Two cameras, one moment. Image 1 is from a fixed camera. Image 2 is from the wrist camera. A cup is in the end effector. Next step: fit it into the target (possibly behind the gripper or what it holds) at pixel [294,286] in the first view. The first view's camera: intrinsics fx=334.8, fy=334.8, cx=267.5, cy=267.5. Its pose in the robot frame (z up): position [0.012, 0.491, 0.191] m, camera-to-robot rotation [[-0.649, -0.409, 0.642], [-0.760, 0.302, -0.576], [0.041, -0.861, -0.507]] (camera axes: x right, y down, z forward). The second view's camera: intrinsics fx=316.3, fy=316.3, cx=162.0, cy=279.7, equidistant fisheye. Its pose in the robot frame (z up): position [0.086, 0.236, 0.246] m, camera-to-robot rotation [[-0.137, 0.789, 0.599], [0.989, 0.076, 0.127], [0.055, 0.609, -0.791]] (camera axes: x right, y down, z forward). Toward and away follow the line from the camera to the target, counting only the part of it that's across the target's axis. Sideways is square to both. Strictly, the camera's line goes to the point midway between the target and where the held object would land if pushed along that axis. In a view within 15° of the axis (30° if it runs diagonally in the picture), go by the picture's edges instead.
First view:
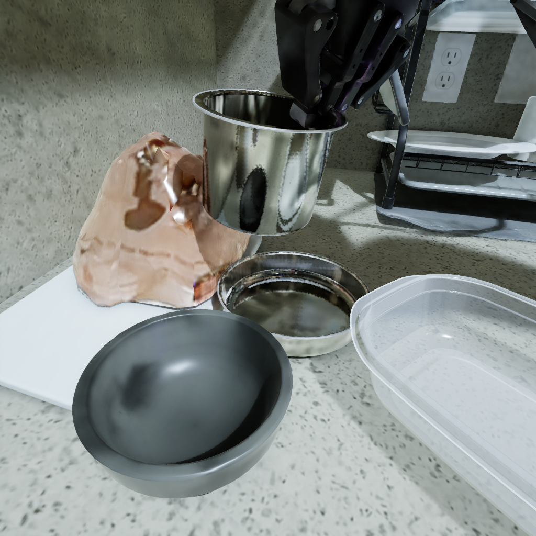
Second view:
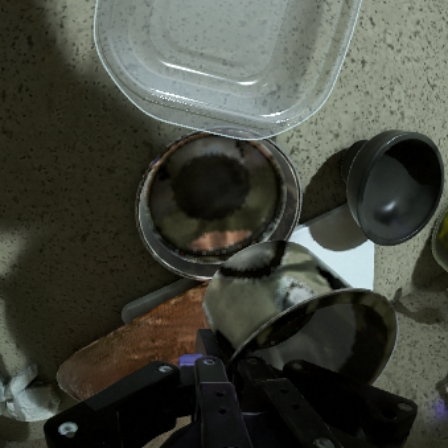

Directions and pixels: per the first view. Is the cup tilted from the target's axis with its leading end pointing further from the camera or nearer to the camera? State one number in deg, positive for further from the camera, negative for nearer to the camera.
+6
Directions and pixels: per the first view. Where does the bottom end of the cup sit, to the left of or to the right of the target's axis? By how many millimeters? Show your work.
Leading end at (257, 207), target at (294, 286)
Gap along the axis ≈ 69.4 mm
Pushed straight in, it lands at (255, 281)
Its miss has a component of 38.8 px to the left
Scale that way ≈ 1.12 px/mm
Offset = 38.8 / 1.12 = 34.6 mm
So: 34.6 mm left
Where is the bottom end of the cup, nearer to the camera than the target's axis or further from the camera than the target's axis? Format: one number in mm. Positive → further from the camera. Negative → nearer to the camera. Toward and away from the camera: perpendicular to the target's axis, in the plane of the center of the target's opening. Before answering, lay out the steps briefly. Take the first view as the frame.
The first view: leading end at (257, 207), target at (294, 286)
The second view: leading end at (265, 299), target at (222, 212)
Let g be the gap along the axis, d the offset away from the first view's camera, and s the offset to the right in the first view
s ≈ -34.7 mm
In the first view it looks 59.1 mm out along the axis: 0.84 g + 0.55 d + 0.04 s = 59.1
In the second view it looks 1.3 mm across the axis (right is positive): -0.99 d - 0.16 s = 1.3
Solving: g = 69.2 mm, d = 4.3 mm
So: +4.3
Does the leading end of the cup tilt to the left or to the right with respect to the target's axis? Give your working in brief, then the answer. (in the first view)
Leading end at (257, 207)
50 mm back along its center line: (266, 144)
If it were straight, that would be at (259, 141)
The difference has a component of 7.8 px to the right
At about 1.4 px/mm, that's 7.8 / 1.4 = 5.6 mm
Its back end leans asin(5.6 / 50) = 6° that way, so its leading end points to the left
So: left
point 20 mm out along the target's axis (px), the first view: (296, 266)
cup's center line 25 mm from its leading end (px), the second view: (279, 321)
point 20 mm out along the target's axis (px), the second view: (228, 224)
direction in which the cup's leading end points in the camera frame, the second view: [-0.07, -0.48, 0.88]
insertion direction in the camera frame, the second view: [-0.05, -0.61, 0.79]
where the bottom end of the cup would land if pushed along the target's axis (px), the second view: (240, 244)
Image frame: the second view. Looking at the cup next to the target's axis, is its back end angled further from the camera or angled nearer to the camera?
nearer
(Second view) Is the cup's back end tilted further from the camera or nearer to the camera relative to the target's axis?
nearer
